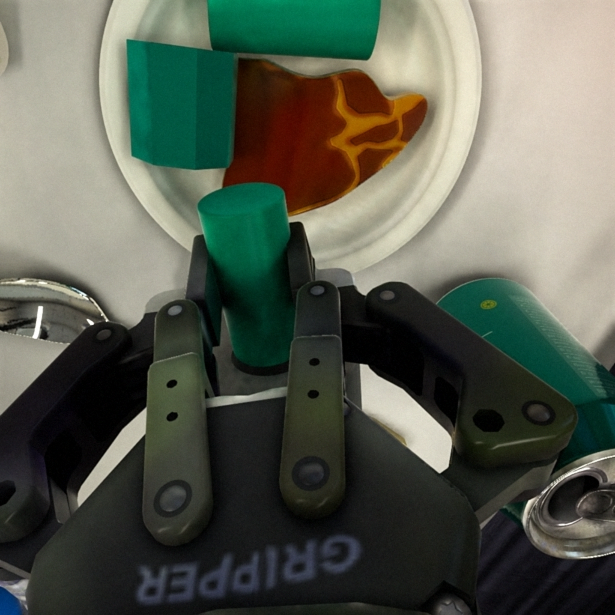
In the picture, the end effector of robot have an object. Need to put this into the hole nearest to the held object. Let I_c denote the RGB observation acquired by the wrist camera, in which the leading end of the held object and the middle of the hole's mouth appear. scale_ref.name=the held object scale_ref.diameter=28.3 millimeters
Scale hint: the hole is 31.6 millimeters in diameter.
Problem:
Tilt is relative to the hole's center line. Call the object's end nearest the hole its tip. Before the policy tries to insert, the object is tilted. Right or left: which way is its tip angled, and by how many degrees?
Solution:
Right, 2 degrees
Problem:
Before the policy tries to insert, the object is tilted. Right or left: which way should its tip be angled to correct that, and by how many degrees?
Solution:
Left, 2 degrees
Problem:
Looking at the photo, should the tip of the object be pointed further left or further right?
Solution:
It should be pointed further left.
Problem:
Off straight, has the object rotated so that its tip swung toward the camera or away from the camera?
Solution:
Away from the camera
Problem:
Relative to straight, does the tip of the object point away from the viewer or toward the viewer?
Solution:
away
